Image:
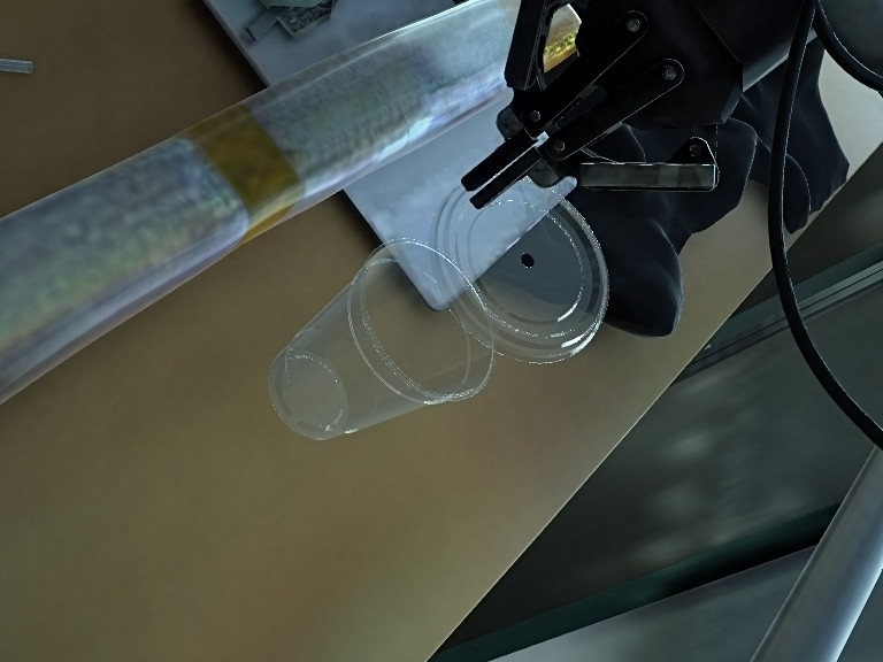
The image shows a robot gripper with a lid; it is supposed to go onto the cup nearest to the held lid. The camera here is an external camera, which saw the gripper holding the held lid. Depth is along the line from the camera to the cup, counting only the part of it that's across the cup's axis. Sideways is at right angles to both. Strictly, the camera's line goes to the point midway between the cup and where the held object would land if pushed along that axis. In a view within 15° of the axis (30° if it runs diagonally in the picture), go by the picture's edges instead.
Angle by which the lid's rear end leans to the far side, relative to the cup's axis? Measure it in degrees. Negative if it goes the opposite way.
-12.4

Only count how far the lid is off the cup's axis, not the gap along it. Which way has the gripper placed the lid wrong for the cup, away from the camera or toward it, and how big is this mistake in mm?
Toward the camera, 21.7 mm.

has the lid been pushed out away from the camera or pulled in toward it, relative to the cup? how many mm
pulled in toward the camera, 21.7 mm
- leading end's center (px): [519, 267]
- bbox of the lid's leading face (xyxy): [427, 175, 604, 363]
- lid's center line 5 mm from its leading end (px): [524, 262]
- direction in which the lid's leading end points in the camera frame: [-0.47, 0.37, 0.80]
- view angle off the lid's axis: 40.9°
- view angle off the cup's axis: 49.0°
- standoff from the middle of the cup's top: 81.3 mm
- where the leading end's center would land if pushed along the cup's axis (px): [408, 335]
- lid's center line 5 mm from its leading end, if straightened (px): [526, 262]
